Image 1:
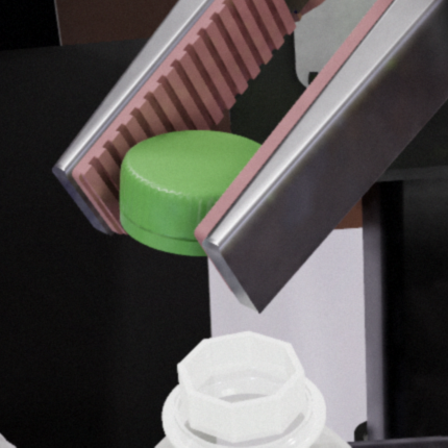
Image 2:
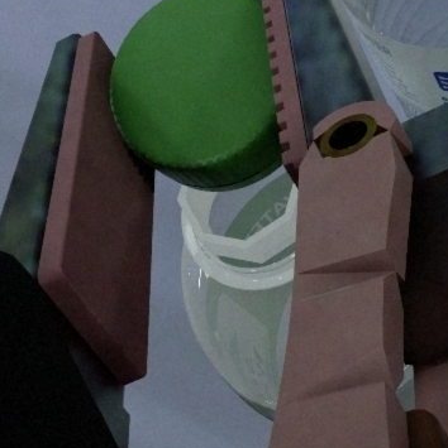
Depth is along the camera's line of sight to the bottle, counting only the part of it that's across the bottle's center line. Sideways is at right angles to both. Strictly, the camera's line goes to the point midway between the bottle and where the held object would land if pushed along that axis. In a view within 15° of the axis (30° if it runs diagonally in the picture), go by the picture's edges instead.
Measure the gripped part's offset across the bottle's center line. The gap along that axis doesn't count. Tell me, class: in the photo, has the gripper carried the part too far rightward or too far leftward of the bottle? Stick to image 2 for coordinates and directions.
It has carried it too far rightward.

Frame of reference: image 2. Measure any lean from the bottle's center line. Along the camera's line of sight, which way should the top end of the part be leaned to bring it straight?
Away from the camera

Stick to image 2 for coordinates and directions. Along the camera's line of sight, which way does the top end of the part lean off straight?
Toward the camera

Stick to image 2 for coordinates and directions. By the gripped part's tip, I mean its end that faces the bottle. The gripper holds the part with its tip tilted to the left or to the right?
The tip is tilted to the right.

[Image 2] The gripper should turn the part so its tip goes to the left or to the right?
So the tip goes to the left.
